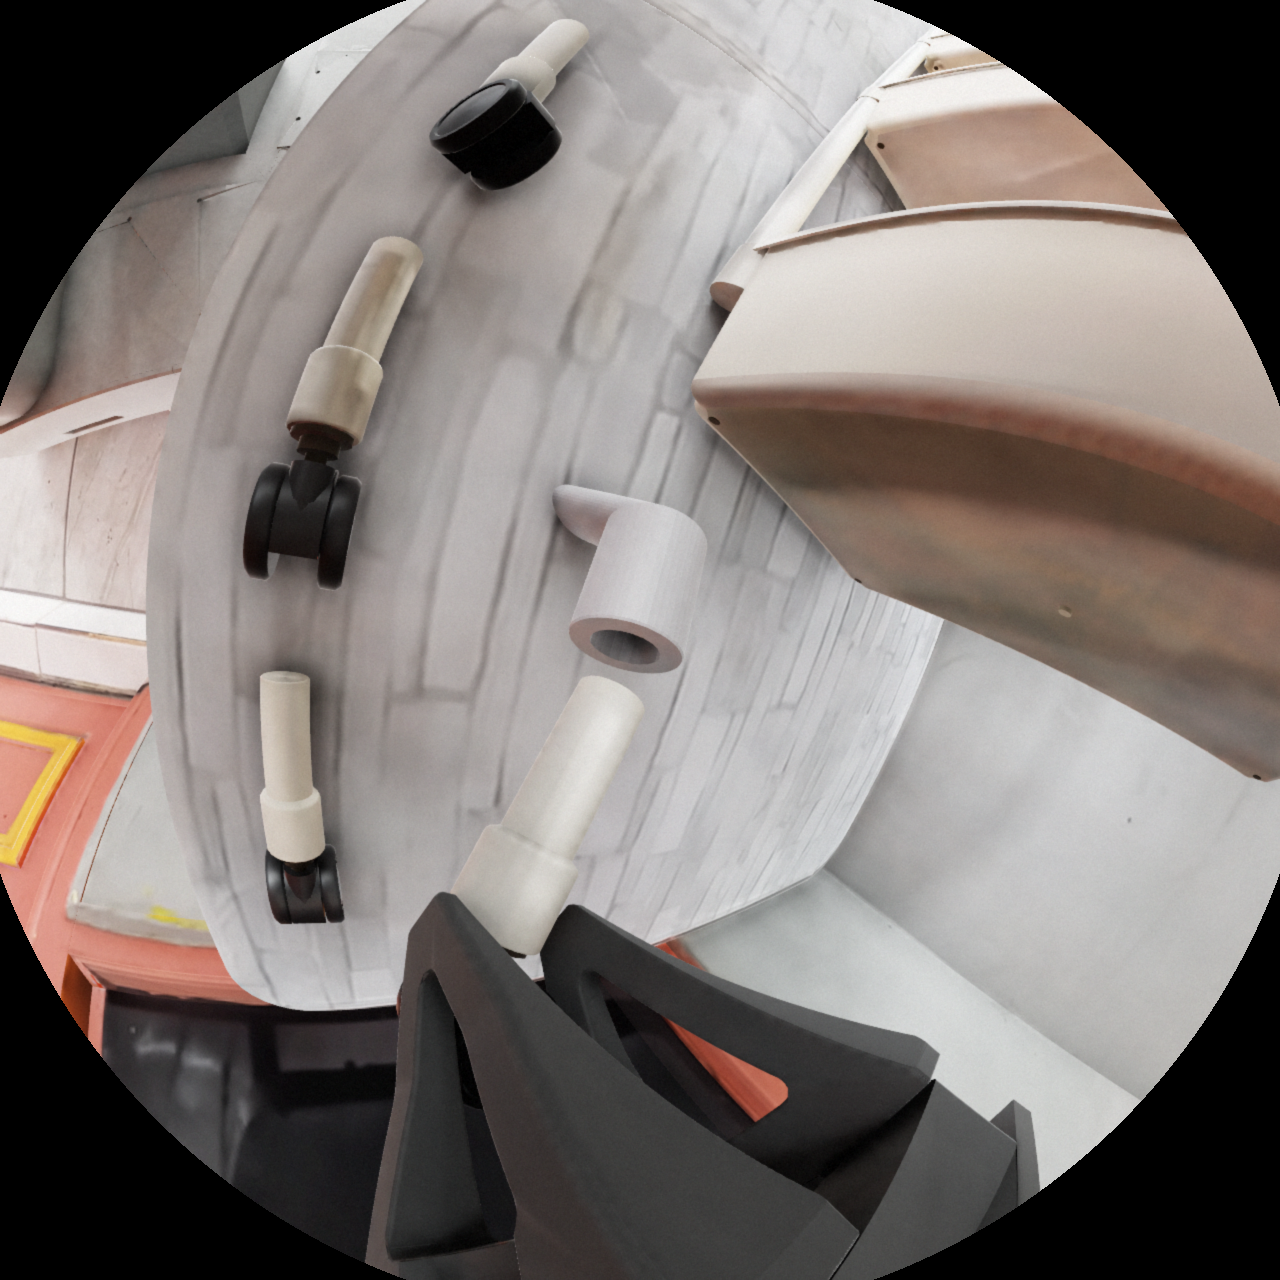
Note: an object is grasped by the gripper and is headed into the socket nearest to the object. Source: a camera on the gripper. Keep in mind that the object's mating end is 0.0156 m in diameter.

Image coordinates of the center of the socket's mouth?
[624, 648]
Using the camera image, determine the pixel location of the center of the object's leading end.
[612, 695]
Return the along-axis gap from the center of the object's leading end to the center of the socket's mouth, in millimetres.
11.7 mm
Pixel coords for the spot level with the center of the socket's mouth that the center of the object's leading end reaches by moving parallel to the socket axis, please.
[626, 648]
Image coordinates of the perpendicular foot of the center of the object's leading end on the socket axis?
[611, 695]
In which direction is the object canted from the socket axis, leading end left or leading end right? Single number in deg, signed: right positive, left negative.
11
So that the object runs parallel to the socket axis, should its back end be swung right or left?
right
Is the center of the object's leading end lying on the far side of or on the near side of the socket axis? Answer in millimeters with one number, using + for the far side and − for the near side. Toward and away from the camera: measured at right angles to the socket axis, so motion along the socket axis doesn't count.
0.1
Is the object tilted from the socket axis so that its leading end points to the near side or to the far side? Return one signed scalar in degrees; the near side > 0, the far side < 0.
-5
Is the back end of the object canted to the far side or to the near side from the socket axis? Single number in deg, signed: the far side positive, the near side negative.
-5
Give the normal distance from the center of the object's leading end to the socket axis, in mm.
0.3 mm
